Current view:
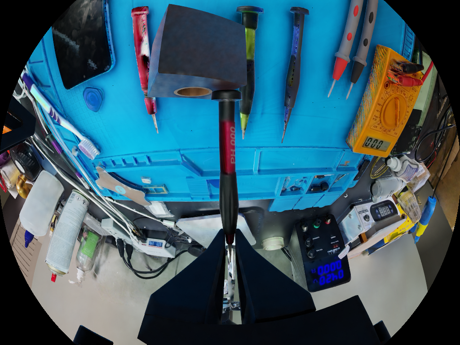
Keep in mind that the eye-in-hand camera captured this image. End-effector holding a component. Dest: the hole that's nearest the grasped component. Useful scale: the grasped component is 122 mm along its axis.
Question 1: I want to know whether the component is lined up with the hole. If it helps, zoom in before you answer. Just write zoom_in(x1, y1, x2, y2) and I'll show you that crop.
zoom_in(140, 70, 310, 240)
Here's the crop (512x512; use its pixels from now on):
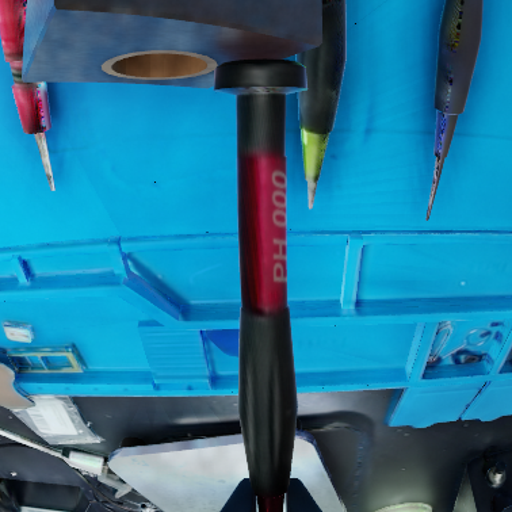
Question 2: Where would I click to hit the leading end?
(260, 63)
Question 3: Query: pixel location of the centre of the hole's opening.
(159, 66)
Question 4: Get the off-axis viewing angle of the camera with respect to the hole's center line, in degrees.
75
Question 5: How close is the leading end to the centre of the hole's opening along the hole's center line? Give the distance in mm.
1.8 mm
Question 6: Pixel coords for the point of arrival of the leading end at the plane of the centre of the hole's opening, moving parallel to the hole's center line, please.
(260, 52)
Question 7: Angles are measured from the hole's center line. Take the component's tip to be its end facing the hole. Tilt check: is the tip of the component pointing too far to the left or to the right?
left
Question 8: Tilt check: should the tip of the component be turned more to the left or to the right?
right
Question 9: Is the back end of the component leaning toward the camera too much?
No
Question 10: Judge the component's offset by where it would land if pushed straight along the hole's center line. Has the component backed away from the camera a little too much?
No
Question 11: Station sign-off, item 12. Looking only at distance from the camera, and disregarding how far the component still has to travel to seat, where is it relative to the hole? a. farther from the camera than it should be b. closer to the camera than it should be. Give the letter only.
b
